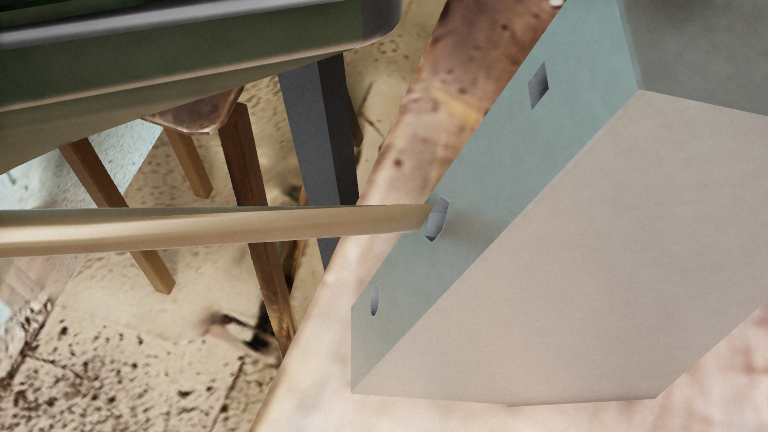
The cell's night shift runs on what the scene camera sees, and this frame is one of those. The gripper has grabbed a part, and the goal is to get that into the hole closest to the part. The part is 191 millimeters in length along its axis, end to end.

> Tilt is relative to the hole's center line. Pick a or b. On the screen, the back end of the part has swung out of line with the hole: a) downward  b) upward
a
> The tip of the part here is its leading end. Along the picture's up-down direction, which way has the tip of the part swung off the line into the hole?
Upward
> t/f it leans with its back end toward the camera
true
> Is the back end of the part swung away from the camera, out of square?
No
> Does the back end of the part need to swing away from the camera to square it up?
Yes
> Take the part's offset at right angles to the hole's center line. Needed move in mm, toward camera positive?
-1.9 mm
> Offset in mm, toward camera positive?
1.9 mm
